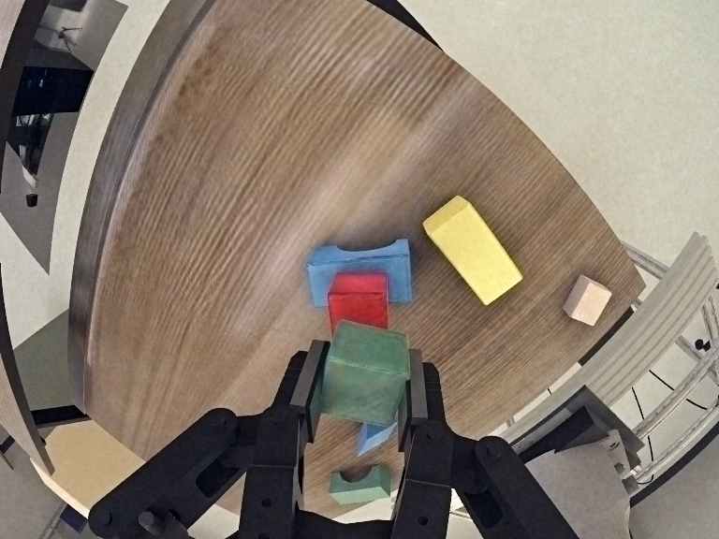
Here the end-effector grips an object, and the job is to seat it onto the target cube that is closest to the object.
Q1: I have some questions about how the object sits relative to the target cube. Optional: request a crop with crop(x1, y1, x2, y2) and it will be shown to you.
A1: crop(280, 270, 450, 440)
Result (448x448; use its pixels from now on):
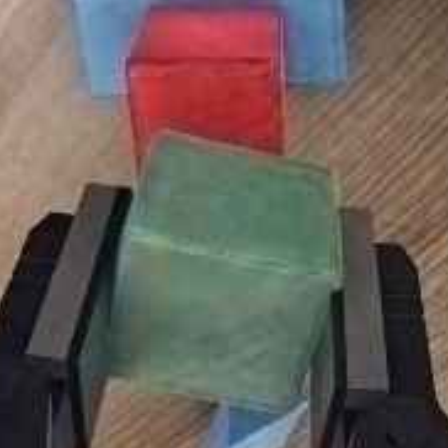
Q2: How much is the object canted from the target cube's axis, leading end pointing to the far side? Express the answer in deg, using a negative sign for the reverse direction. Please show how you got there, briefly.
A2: If it were straight, the object would be seen about 37° from end-on
It's seen about 36° from end-on
Its tail end leans 37 - 36 = 1° to the near side, so its leading end points to the far side
Answer: 1
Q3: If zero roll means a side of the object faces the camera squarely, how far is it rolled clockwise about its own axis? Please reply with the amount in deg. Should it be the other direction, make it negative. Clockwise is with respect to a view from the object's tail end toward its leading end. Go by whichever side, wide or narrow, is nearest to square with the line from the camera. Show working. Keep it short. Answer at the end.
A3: Across its leading end, its midline runs from (139, 197) to (316, 237)
Square to the camera, that would run from (138, 206) to (318, 228)
So it's rolled about 7° clockwise
Answer: 7
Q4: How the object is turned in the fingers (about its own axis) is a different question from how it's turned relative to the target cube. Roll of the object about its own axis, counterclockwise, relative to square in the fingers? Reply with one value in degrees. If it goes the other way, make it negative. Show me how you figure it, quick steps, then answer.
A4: Across its leading end, its midline runs from (139, 197) to (316, 237)
Square in the fingers, that would run from (138, 208) to (319, 225)
So it's rolled about 9° clockwise
Answer: -9
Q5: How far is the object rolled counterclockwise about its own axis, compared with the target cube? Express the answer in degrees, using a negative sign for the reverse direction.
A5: -15
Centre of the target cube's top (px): (205, 132)
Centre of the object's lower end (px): (228, 218)
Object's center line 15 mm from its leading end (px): (221, 274)
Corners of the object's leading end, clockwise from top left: (155, 123), (341, 166), (293, 299), (125, 262)
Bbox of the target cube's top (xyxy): [122, 65, 283, 193]
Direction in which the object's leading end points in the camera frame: [0.09, -0.35, 0.93]
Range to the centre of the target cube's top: 16.1 cm
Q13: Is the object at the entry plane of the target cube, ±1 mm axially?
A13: No
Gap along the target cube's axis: 23.2 mm
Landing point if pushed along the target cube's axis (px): (235, 145)
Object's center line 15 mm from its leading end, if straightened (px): (222, 276)
